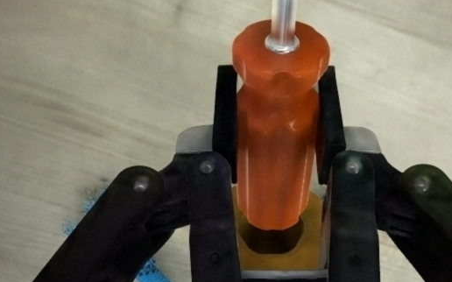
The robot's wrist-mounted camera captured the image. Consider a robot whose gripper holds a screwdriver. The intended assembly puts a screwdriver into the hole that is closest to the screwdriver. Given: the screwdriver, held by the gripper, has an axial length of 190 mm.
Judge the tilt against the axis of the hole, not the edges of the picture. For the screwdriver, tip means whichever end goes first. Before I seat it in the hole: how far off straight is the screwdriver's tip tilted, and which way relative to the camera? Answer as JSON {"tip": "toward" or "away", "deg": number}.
{"tip": "away", "deg": 5.7}
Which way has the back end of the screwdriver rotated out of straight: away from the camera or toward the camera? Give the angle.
Toward the camera, 5.7°
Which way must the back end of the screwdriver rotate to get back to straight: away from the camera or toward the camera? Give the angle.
Away from the camera, 5.7°
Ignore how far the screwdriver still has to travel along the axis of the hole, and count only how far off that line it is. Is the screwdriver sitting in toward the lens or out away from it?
in
